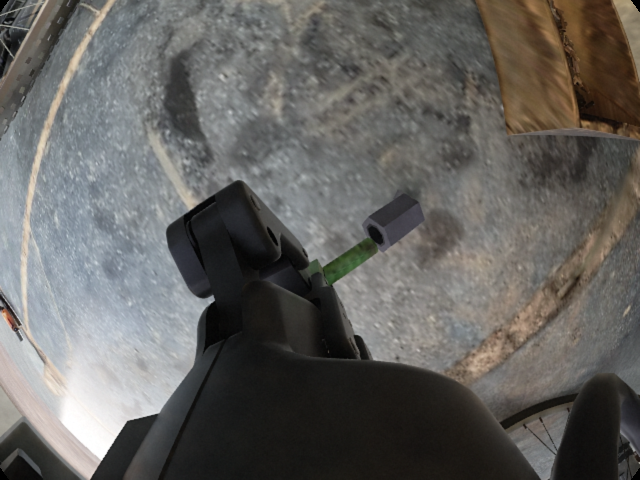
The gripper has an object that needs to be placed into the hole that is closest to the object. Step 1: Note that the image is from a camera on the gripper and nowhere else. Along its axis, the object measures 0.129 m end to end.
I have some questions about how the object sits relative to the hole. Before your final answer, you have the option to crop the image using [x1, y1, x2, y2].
[320, 190, 420, 290]
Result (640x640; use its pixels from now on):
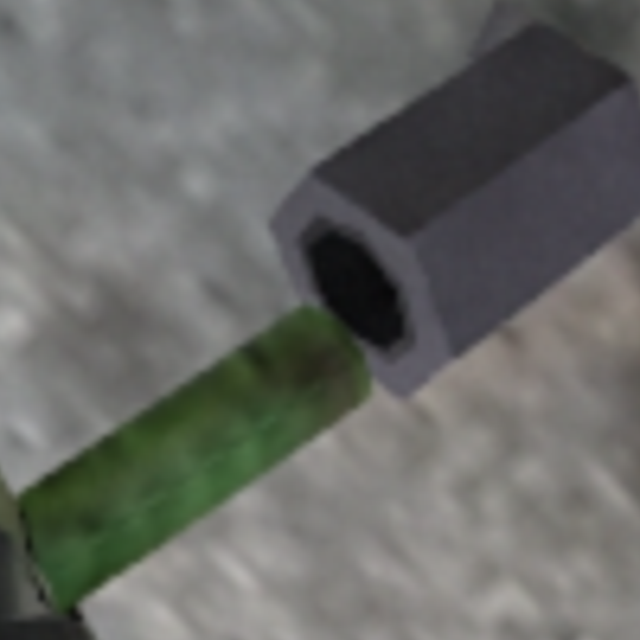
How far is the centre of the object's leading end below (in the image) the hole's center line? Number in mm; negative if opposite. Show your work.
Leading end at (340, 349), hole at (355, 289)
Gap along the axis ≈ 5.6 mm
Pushed straight in, it lands at (378, 321)
Its miss has a component of 39.1 px toward the bottom of the picture
Scale that way ≈ 9.45 px/mm
Offset = 39.1 / 9.45 = 4.1 mm
Final answer: 4.1
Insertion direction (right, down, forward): [0.80, -0.51, 0.32]
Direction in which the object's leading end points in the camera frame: [0.82, -0.52, 0.24]
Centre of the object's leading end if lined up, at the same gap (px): (317, 316)
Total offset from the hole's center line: 4.1 mm
